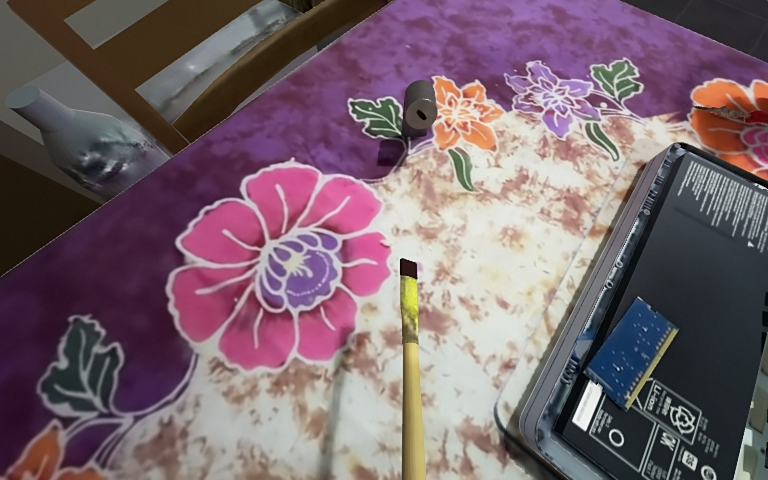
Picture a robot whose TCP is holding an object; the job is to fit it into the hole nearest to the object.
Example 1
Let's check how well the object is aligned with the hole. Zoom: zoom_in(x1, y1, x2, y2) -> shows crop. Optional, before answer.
zoom_in(240, 10, 620, 390)
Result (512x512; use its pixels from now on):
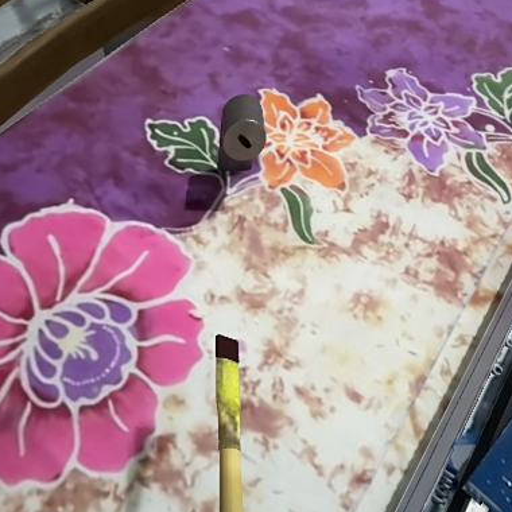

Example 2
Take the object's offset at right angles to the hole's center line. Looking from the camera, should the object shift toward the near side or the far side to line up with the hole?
Far side

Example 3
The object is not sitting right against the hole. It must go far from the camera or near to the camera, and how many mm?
Far from the camera, by 8.1 mm.
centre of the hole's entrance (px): (244, 141)
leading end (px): (226, 337)
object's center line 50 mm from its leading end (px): (230, 481)
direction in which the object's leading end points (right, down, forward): [0.03, -0.83, 0.55]
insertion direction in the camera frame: [0.02, -0.84, 0.55]
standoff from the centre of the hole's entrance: 138.9 mm
